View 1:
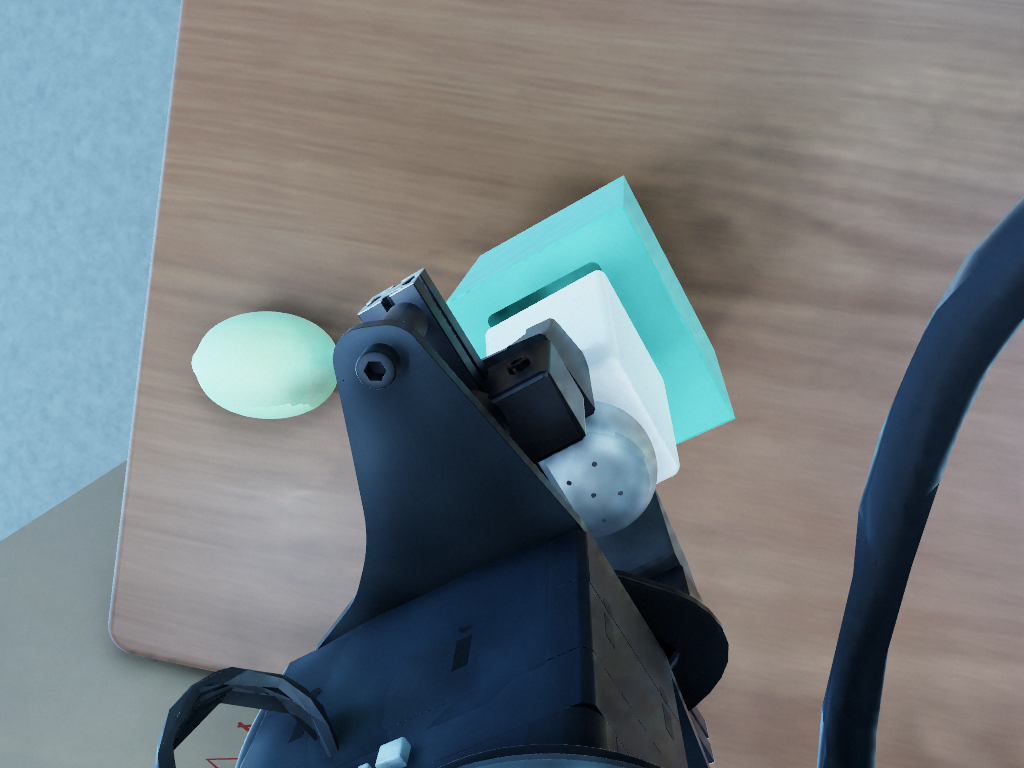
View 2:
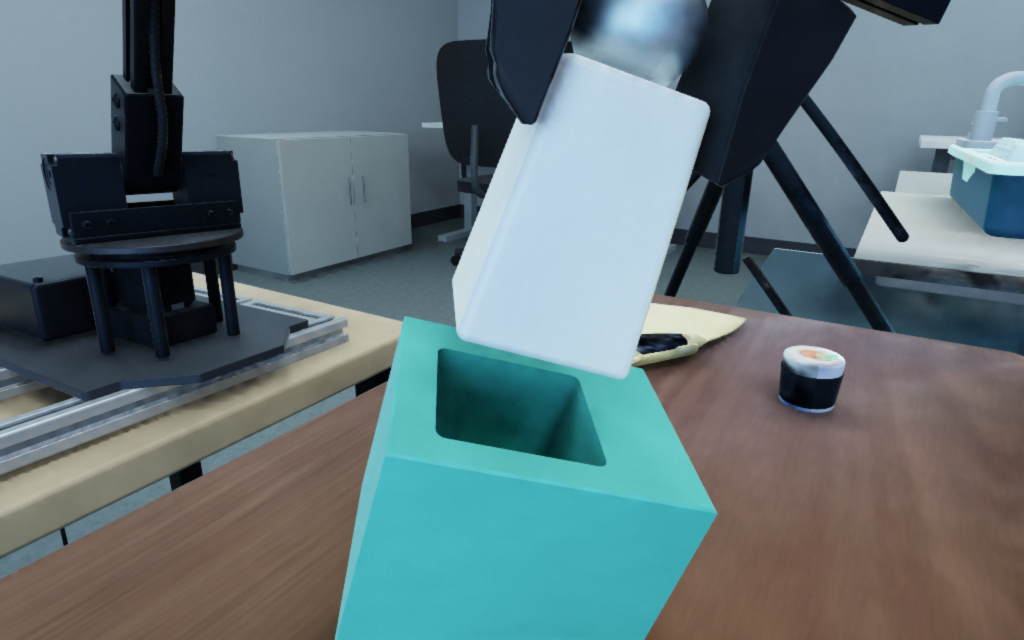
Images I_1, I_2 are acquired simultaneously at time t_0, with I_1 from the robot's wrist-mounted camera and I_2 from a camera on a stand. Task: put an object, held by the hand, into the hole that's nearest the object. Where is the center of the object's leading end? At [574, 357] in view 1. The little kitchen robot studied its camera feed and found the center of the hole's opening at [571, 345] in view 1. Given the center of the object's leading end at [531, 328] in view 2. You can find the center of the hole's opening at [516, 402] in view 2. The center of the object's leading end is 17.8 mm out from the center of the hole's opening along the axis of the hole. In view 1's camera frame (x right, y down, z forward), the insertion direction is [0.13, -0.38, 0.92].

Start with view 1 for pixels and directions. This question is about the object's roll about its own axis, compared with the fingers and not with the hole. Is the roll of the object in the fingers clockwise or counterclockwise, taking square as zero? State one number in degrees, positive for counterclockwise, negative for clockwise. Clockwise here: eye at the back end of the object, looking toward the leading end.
0

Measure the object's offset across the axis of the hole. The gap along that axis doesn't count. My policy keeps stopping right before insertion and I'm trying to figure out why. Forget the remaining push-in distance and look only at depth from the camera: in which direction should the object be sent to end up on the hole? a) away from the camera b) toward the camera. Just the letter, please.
a

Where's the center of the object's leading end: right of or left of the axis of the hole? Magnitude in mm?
Right, 1.6 mm

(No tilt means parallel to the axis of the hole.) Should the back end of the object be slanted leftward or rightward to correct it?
It should be slanted leftward.

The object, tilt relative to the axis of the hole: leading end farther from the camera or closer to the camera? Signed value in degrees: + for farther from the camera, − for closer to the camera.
2
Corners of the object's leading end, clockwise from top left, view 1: [482, 331], [601, 265], [665, 383], [551, 441]
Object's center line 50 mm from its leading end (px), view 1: [585, 438]
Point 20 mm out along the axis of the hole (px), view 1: [566, 370]
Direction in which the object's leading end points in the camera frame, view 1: [0.03, -0.36, 0.93]
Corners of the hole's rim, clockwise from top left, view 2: [437, 346], [578, 376], [608, 468], [435, 436]
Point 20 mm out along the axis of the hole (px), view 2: [543, 328]
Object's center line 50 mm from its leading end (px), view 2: [613, 103]
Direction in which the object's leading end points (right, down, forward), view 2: [-0.31, 0.89, 0.33]
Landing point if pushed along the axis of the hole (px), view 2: [508, 393]
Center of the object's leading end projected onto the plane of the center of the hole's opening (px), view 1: [578, 336]
